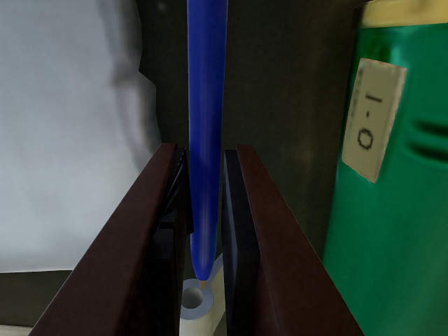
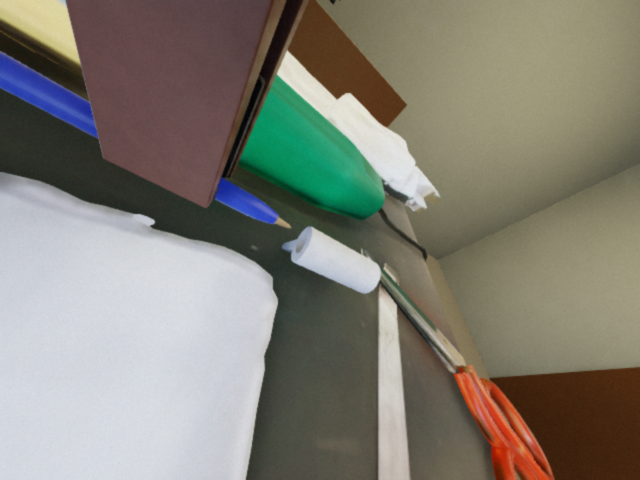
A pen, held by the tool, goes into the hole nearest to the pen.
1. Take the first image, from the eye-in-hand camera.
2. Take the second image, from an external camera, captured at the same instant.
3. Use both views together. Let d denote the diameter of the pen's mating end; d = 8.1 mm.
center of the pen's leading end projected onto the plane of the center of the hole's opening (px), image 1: [202, 301]
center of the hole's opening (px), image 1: [191, 297]
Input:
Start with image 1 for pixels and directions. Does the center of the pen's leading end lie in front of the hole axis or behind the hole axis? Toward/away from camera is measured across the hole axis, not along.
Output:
in front
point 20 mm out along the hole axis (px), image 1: [190, 259]
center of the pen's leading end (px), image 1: [202, 290]
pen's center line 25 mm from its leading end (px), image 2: [234, 197]
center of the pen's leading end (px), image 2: [292, 228]
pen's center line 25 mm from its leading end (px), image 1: [203, 237]
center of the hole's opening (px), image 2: [301, 243]
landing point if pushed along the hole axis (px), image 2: [304, 234]
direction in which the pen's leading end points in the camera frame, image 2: [0.80, 0.44, 0.39]
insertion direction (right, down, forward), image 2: [0.81, 0.44, 0.40]
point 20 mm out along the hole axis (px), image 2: [257, 221]
